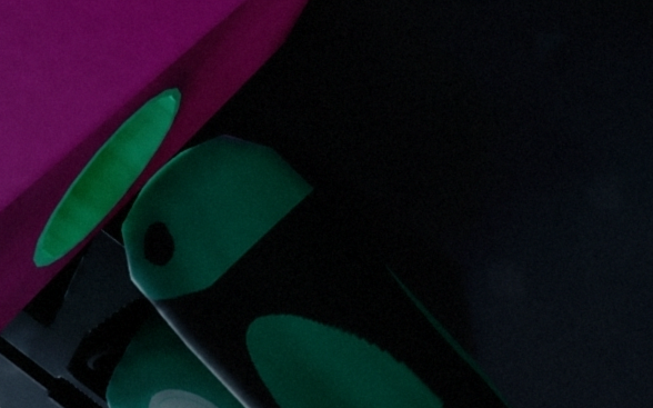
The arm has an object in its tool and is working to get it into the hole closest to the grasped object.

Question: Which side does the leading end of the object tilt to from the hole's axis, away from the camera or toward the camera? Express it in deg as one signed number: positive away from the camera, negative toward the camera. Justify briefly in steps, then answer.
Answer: If it were straight, the object would be seen about 81° from end-on
It's seen about 80° from end-on
Its tail end leans 81 - 80 = 1° toward the camera, so its leading end points away from the camera
Final answer: 1

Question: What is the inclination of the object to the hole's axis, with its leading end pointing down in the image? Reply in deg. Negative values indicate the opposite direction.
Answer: -10

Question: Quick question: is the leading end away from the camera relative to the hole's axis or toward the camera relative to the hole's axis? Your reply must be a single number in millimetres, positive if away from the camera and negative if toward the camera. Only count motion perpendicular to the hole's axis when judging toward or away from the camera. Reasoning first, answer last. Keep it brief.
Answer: Leading end at [165, 172], hole at [112, 177]
Gap along the axis ≈ 6.0 mm
Pushed straight in, it lands at [132, 147]
Its miss has a component of 3.1 px toward the camera
Scale that way ≈ 1.49 px/mm
Offset = 3.1 / 1.49 = 2.1 mm
Final answer: -2.1
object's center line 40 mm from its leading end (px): [359, 379]
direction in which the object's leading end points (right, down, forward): [-0.69, -0.72, 0.06]
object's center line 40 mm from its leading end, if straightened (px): [389, 341]
